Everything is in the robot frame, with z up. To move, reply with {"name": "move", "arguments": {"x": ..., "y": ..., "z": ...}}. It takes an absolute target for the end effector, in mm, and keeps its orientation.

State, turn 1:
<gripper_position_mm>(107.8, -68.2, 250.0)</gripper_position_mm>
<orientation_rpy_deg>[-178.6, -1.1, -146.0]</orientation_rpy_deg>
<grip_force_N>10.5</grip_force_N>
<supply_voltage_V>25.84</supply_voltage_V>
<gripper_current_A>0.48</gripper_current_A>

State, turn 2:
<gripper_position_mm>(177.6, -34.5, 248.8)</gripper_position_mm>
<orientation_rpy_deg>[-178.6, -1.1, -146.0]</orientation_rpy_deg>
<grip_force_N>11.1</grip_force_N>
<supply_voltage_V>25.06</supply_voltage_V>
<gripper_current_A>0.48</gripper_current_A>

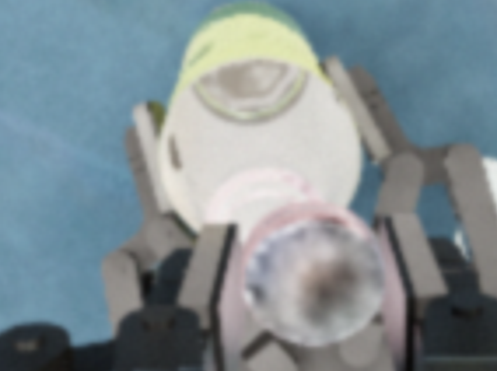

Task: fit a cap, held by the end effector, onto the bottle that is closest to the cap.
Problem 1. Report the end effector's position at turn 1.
(107.8, -68.2, 250.0)
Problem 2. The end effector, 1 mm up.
{"name": "move", "arguments": {"x": 177.6, "y": -34.5, "z": 249.8}}
